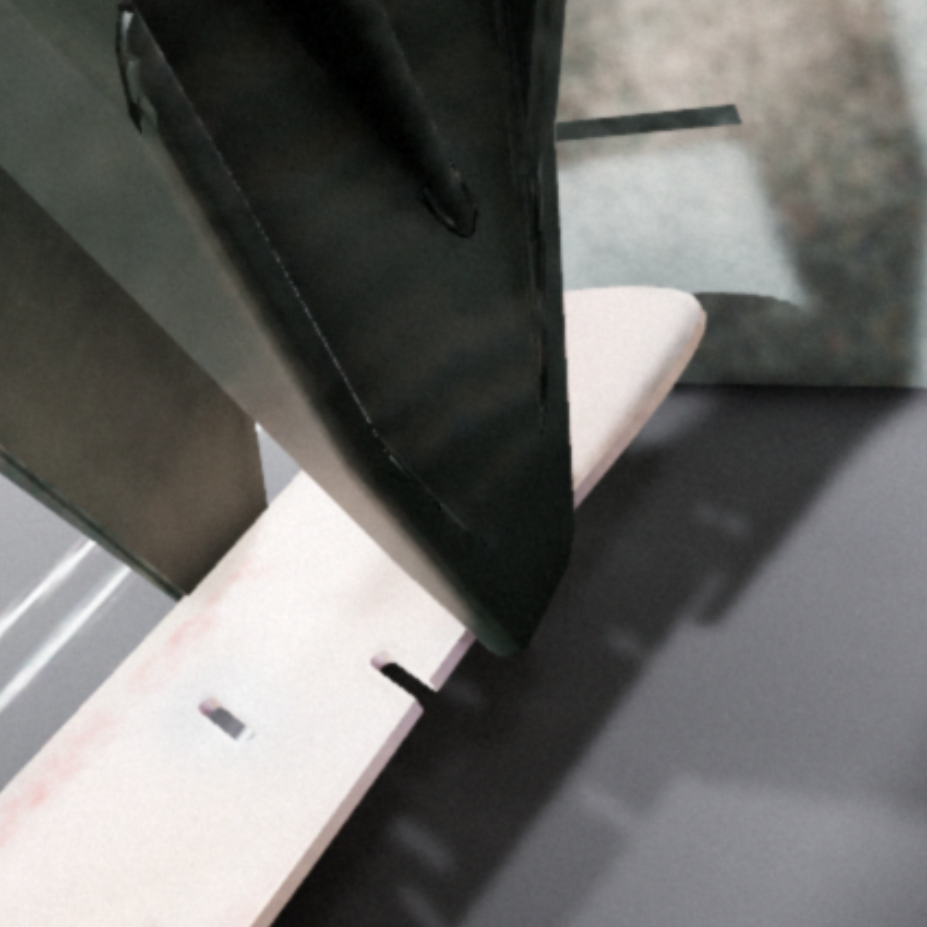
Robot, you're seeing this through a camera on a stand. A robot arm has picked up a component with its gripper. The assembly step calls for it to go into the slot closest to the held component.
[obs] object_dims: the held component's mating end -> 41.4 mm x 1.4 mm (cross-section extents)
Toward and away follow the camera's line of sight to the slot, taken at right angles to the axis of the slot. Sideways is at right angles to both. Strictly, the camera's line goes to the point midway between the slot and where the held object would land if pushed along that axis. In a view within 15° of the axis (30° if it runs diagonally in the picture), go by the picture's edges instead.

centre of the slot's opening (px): (579, 129)
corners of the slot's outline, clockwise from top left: (437, 134), (735, 103), (742, 123), (444, 152)
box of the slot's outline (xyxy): [437, 103, 742, 152]
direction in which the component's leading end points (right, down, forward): [0.50, -0.58, 0.64]
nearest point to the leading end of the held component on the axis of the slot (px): (520, 184)
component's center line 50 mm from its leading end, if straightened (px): (311, 585)
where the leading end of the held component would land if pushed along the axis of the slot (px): (640, 235)
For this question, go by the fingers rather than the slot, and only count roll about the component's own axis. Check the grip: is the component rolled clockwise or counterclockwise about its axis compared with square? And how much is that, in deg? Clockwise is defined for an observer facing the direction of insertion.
clockwise, 2°
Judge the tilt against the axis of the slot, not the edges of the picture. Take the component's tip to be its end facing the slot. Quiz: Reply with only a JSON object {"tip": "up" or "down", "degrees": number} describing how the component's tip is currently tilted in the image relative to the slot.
{"tip": "up", "degrees": 4}
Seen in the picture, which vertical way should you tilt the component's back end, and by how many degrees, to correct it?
Up, 4°
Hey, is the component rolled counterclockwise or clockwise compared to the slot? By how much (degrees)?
counterclockwise, 4°
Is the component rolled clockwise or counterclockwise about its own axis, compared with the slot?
counterclockwise
